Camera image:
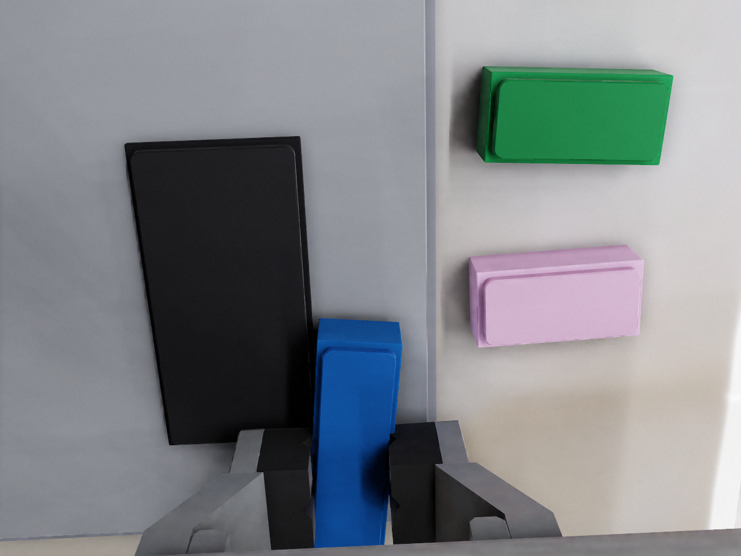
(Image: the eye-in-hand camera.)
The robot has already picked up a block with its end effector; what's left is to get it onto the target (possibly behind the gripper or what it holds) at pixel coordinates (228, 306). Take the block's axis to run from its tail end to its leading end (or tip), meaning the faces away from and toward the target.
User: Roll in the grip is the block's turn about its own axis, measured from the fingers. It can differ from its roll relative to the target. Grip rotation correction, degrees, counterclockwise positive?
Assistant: +6°
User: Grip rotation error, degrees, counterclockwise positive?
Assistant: -6°
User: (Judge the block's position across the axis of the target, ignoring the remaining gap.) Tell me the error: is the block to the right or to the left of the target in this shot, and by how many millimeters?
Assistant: To the right, 28 millimeters
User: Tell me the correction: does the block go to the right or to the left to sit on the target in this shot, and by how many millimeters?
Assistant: To the left, 28 millimeters
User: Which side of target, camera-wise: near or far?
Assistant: Far.
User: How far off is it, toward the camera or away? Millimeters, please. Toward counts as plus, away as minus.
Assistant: -23 mm
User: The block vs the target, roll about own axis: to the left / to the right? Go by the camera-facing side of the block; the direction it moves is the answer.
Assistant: right
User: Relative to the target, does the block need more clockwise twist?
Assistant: No.
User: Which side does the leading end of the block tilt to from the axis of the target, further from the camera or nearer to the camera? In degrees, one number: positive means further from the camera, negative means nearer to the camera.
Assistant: 0
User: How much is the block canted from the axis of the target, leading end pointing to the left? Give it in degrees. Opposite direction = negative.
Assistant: 0
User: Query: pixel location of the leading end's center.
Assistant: [352, 425]
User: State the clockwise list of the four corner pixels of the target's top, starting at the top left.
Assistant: [126, 151], [295, 144], [315, 440], [170, 446]
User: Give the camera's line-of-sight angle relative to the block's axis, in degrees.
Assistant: 32
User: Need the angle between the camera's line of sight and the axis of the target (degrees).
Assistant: 25
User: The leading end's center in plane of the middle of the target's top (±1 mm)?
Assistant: yes
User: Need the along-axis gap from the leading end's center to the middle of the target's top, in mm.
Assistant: 0
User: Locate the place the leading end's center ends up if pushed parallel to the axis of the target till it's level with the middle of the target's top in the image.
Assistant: [352, 424]
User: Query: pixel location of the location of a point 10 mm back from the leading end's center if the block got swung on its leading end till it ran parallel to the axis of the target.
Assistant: [352, 452]
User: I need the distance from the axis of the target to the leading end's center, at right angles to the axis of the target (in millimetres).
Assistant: 36
